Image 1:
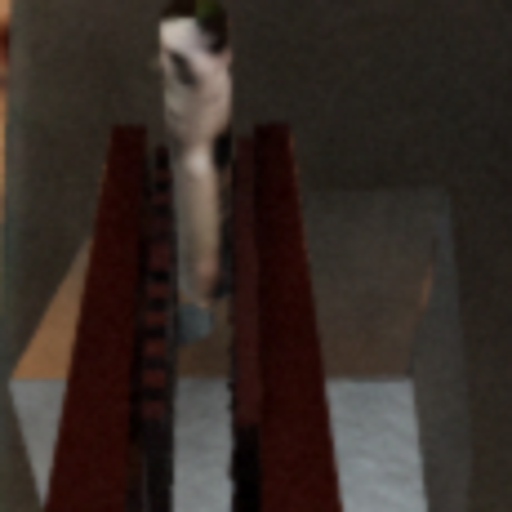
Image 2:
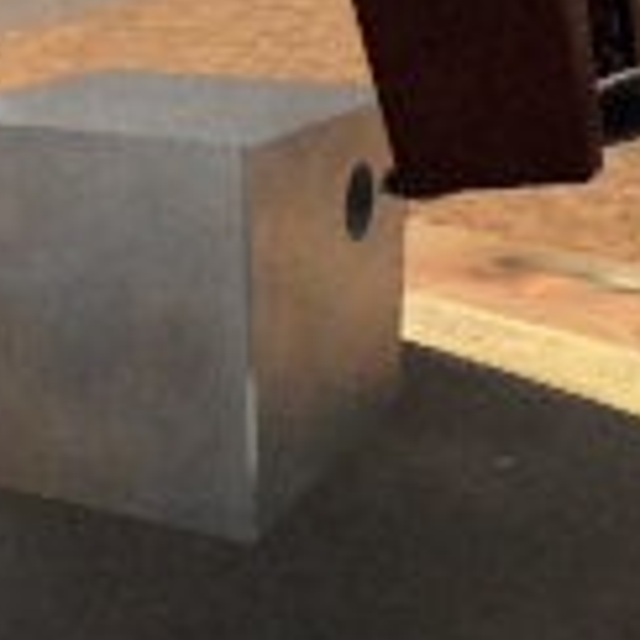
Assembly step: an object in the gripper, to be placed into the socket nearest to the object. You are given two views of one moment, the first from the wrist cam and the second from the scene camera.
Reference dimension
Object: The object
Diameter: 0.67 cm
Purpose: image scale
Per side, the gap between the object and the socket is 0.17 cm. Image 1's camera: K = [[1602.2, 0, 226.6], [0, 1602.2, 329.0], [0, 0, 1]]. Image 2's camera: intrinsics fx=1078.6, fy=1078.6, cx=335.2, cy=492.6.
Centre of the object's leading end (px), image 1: (207, 306)
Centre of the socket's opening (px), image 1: (177, 324)
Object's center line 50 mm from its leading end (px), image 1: (195, 28)
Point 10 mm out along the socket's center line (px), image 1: (163, 259)
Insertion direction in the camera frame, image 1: [0.15, 0.83, 0.54]
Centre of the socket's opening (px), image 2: (359, 202)
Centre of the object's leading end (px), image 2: (380, 187)
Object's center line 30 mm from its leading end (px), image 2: (604, 114)
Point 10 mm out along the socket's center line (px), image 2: (432, 210)
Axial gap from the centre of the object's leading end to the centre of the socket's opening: 5 mm
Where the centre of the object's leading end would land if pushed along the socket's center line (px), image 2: (343, 183)
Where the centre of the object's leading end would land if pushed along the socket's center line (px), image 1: (213, 339)
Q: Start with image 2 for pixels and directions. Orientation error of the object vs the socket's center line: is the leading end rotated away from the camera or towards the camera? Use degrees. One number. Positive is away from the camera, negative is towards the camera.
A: 18
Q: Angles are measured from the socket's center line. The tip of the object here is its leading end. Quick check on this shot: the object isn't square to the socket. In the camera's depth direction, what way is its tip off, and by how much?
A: Away from the camera, 18°
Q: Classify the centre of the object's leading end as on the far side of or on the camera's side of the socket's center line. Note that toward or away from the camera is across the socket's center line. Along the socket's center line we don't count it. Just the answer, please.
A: Camera's side
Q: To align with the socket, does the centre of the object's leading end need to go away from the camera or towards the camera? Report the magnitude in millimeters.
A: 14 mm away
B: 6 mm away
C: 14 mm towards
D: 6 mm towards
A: B
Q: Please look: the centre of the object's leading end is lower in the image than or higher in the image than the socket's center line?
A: Higher
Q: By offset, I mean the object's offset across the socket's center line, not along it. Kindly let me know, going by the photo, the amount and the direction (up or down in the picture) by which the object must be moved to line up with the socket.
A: Down, 2 mm
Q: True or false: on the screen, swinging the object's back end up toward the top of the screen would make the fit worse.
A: True
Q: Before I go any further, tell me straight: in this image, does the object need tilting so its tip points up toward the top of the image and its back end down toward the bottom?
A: Yes
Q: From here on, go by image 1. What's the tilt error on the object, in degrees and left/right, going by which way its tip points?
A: 4° left
